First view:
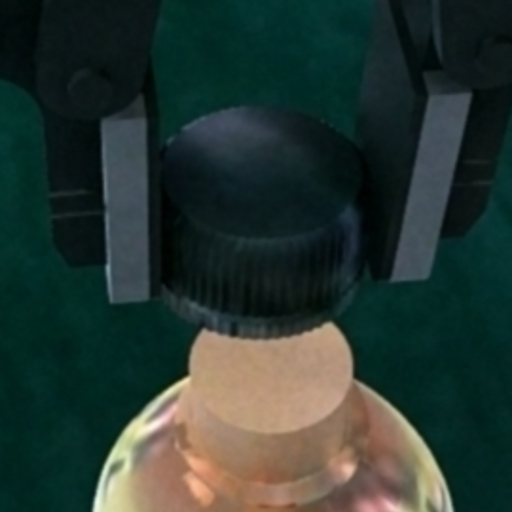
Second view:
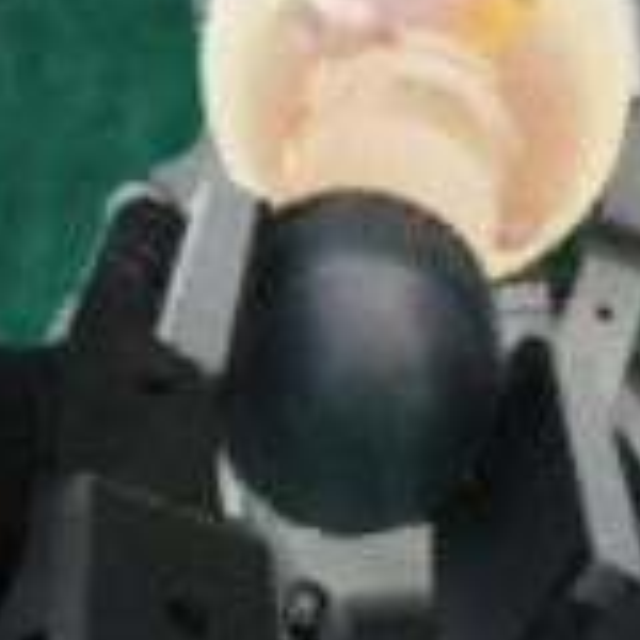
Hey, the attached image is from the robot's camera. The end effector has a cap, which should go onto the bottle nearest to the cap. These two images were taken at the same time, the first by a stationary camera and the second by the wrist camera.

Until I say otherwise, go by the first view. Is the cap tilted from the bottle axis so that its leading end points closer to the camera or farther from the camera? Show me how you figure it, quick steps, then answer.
If it were straight, the cap would be seen about 38° from end-on
It's seen about 46° from end-on
Its back end leans 46 - 38 = 8° farther from the camera, so its leading end points closer to the camera
So: Closer
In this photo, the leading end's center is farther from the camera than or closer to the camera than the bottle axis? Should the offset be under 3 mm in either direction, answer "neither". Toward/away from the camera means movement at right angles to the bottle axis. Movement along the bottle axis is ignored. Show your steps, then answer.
The first view: leading end at (255, 262), bottle at (270, 364)
The second view: leading end at (351, 327), bottle at (392, 218)
Let g be the gap along the axis, d the offset away from the first view's camera, and s the offset to the right in the first view
s ≈ -1.9 mm
In the first view it looks 14.3 mm out along the axis: 0.56 g + 0.83 d + 0.01 s = 14.3
In the second view it looks 11.5 mm out along the axis: 0.41 g - 0.81 d + 0.41 s = 11.5
Solving: g = 27.4 mm, d = -1.3 mm
So: neither
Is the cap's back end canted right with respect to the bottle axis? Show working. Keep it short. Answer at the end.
Leading end at (255, 262)
10 mm back along its center line: (258, 208)
If it were straight, that would be at (254, 216)
The difference has a component of 3.9 px right
At about 7.5 px/mm, that's 3.9 / 7.5 = 0.5 mm
Its back end leans asin(0.5 / 10) = 3° that way, so its leading end points left
So: Yes
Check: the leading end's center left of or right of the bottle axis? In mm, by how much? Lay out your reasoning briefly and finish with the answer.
Leading end at (255, 262), bottle at (270, 364)
Gap along the axis ≈ 27.4 mm
Pushed straight on, it lands at (258, 372)
Its miss has a component of 12.4 px left
Scale that way ≈ 6.63 px/mm
Offset = 12.4 / 6.63 = 1.9 mm
So: Left, 1.9 mm
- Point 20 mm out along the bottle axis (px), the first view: (269, 286)
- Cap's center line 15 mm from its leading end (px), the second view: (356, 391)
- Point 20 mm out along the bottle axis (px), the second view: (379, 295)
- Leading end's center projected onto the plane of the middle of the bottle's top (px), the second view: (372, 217)
